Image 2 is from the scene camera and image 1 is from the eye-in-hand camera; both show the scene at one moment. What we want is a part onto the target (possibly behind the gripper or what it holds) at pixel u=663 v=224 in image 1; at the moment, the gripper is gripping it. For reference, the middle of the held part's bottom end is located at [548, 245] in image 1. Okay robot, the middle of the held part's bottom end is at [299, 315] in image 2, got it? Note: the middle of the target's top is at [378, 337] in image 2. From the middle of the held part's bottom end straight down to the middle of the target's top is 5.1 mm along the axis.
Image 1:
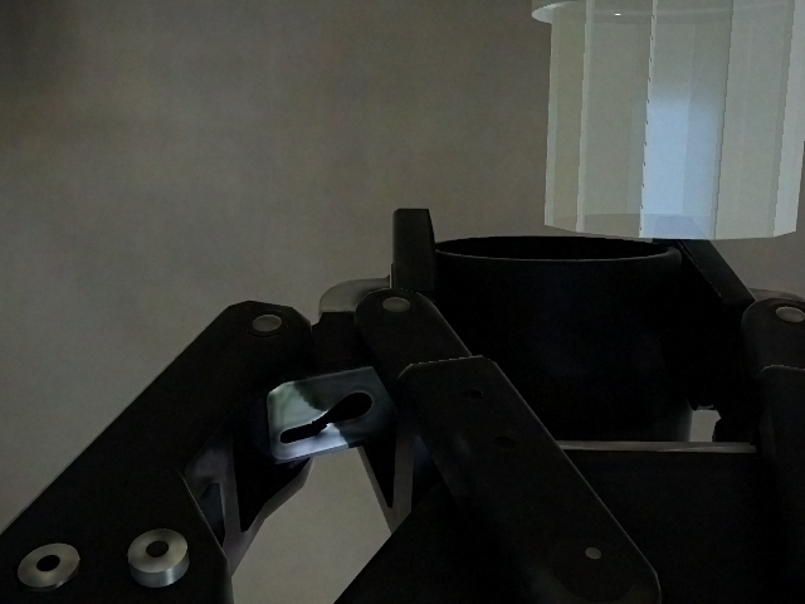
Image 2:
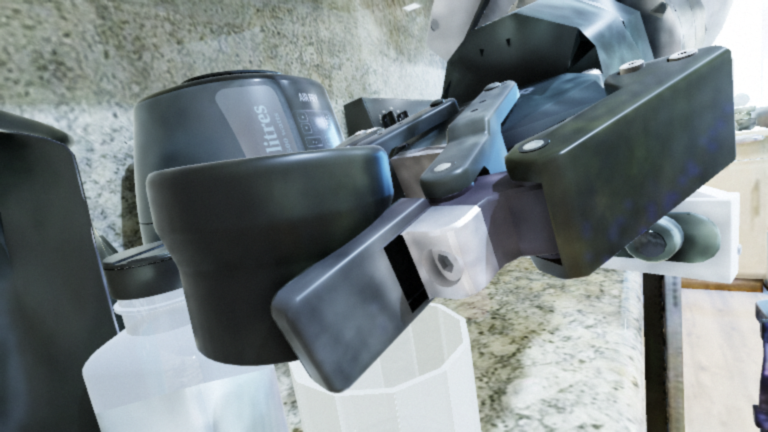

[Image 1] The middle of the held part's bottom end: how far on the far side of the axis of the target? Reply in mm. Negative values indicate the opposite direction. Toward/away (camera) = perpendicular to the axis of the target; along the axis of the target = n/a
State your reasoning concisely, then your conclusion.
Image 1: leading end at [548, 245], target at [663, 224]
Image 2: leading end at [299, 315], target at [378, 337]
Let g be the gap along the axis, d the offset away from image 1's camera, and s the offset to the right in image 1
s ≈ -19.8 mm
In image 1 it looks 4.7 mm out along the axis: 0.99 g - 0.1 d - 0.01 s = 4.7
In image 2 it looks -18.1 mm across the axis (right is positive): -0.64 d + 0.76 s = -18.1
Solving: g = 5.0 mm, d = 4.8 mm
Answer: 4.8

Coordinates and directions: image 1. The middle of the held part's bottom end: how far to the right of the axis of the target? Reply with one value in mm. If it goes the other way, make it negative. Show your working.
Leading end at [548, 245], target at [663, 224]
Gap along the axis ≈ 5.1 mm
Pushed straight on, it lands at [549, 218]
Its miss has a component of 114.2 px to the left
Scale that way ≈ 5.75 px/mm
Offset = 114.2 / 5.75 = 19.9 mm
Answer: -19.9

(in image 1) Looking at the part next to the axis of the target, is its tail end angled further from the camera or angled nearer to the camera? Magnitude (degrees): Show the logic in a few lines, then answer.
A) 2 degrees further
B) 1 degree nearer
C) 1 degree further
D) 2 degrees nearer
Leading end at [548, 245]
30 mm back along its center line: [544, 402]
If it were straight, that would be at [541, 401]
The difference has a component of 1.3 px nearer to the camera
At about 1.64 px/mm, that's 1.3 / 1.64 = 0.8 mm
Its tail end leans asin(0.8 / 30) = 2° that way, so its leading end points further from the camera
Answer: D

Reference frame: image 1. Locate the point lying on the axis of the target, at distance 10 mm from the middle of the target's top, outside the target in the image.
[659, 281]

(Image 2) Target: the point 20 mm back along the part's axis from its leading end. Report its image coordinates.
[286, 236]

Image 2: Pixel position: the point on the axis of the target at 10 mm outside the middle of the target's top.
[371, 296]

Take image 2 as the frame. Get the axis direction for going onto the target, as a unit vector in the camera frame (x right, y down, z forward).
[0.16, 0.97, 0.17]

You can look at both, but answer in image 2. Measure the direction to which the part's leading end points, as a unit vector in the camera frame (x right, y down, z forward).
[0.12, 0.98, 0.16]

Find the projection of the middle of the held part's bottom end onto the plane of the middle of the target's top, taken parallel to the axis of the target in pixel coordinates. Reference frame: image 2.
[303, 334]

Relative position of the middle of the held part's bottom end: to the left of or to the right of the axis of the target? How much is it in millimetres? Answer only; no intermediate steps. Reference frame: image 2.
left, 17.1 mm

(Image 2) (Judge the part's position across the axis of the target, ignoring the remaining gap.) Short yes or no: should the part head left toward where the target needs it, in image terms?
No
